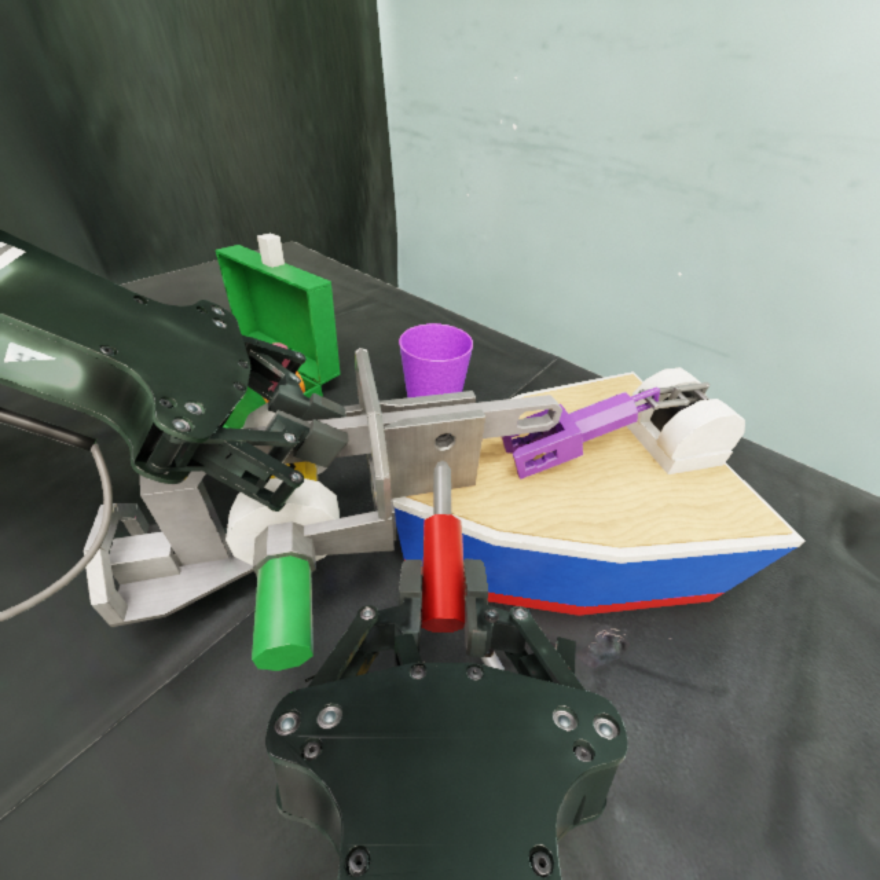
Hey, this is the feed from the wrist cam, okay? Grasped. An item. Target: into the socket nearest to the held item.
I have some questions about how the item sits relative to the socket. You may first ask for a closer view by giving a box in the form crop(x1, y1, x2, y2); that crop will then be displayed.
crop(380, 380, 520, 520)
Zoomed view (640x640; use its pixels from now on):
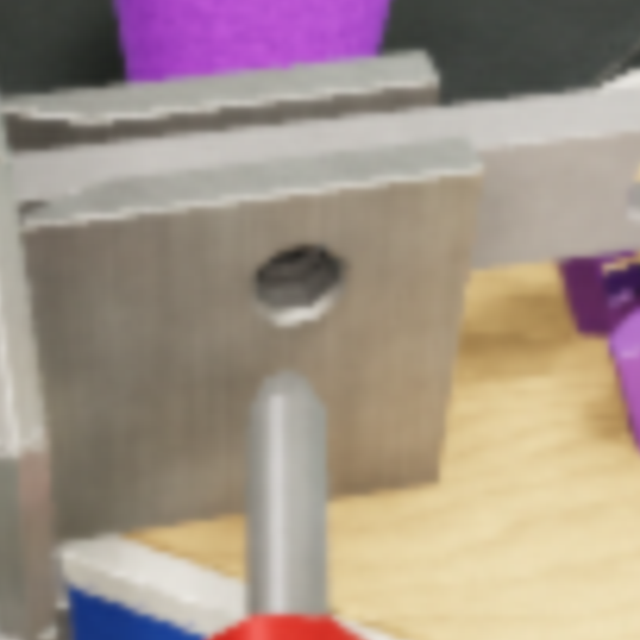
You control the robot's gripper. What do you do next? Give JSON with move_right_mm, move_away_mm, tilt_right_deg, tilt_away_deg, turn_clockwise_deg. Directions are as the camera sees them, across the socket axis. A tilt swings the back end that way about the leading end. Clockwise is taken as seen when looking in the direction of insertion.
{"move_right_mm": 4.8, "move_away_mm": -2.0, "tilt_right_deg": 14, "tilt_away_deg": -2, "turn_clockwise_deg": 0}
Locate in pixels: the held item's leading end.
(286, 382)
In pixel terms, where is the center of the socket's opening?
(299, 283)
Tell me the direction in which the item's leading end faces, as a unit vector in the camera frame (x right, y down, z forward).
[0.00, -0.75, 0.66]
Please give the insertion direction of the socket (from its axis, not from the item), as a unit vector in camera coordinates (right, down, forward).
[-0.23, -0.67, 0.71]
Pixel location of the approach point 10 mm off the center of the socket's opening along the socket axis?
(321, 347)
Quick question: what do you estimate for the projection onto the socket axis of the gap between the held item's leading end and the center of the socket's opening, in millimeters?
11.4 mm
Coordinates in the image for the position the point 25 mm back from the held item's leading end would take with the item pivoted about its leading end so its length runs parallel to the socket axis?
(346, 563)
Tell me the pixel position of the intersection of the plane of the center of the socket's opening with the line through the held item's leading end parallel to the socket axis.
(262, 309)
